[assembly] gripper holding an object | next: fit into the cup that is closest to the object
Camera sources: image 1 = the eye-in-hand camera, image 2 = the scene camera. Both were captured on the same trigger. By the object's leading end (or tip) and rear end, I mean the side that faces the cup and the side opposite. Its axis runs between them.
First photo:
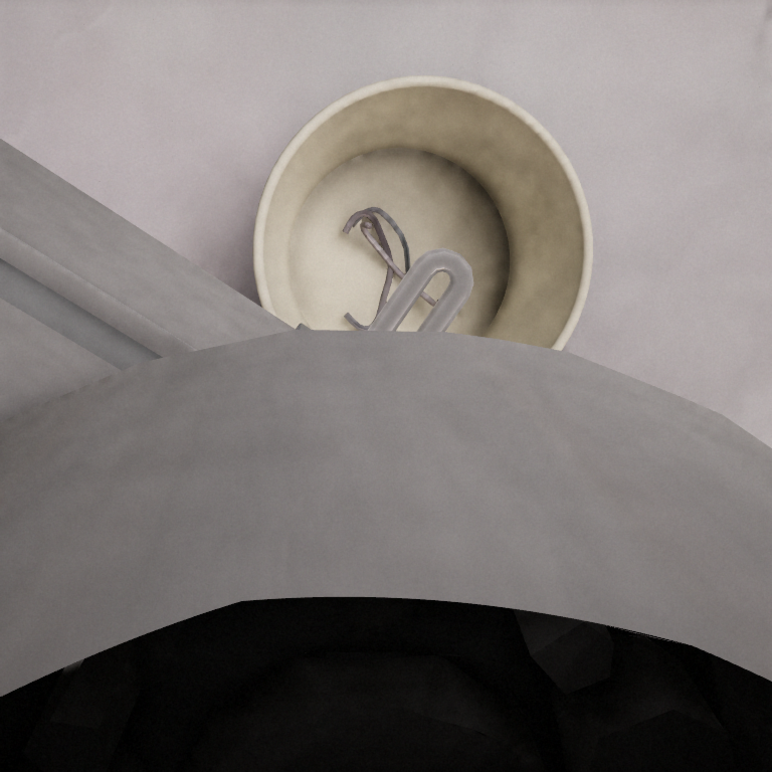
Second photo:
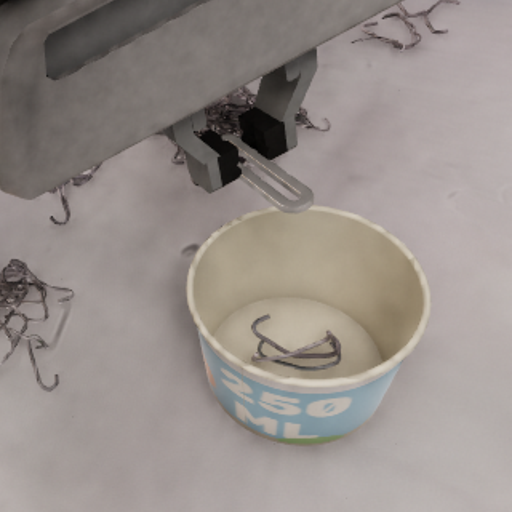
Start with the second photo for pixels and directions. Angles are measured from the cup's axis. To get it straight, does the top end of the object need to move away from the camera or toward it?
Toward
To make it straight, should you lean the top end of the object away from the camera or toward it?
toward
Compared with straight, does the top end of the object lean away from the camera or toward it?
away
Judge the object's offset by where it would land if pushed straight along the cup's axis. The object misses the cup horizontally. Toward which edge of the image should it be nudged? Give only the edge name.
right
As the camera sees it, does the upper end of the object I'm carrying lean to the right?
No
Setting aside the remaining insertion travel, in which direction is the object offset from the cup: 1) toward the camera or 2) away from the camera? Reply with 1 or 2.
2
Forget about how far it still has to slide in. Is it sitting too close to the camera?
No
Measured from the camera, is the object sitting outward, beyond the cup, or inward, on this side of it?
Outward
